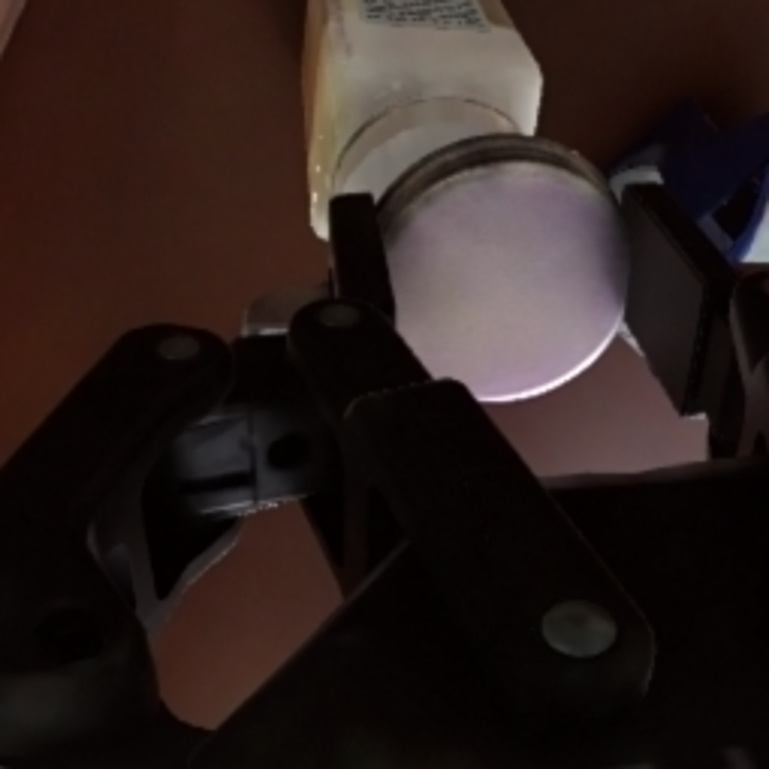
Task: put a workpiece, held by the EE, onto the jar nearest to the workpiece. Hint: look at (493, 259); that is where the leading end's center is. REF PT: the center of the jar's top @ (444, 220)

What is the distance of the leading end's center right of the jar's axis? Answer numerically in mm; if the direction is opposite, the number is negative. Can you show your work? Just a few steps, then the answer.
Leading end at (493, 259), jar at (444, 220)
Gap along the axis ≈ 16.6 mm
Pushed straight on, it lands at (476, 207)
Its miss has a component of 34.1 px right
Scale that way ≈ 5.68 px/mm
Offset = 34.1 / 5.68 = 6.0 mm
=> 6.0
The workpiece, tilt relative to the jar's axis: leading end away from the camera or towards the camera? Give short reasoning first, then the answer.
If it were straight, the workpiece would be seen about 35° from end-on
It's seen about 29° from end-on
Its tail end leans 35 - 29 = 6° towards the camera, so its leading end points away from the camera
=> away
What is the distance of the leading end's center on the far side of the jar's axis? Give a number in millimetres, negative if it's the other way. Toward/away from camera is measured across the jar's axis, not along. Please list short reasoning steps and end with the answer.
Leading end at (493, 259), jar at (444, 220)
Gap along the axis ≈ 16.6 mm
Pushed straight on, it lands at (476, 207)
Its miss has a component of 2.2 px towards the camera
Scale that way ≈ 4.79 px/mm
Offset = 2.2 / 4.79 = 0.5 mm
=> -0.5
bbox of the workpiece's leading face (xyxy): [357, 132, 624, 372]
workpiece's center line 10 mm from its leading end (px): (505, 288)
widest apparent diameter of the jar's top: 219 px
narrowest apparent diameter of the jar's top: 183 px
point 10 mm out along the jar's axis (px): (452, 250)
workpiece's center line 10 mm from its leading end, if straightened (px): (505, 294)
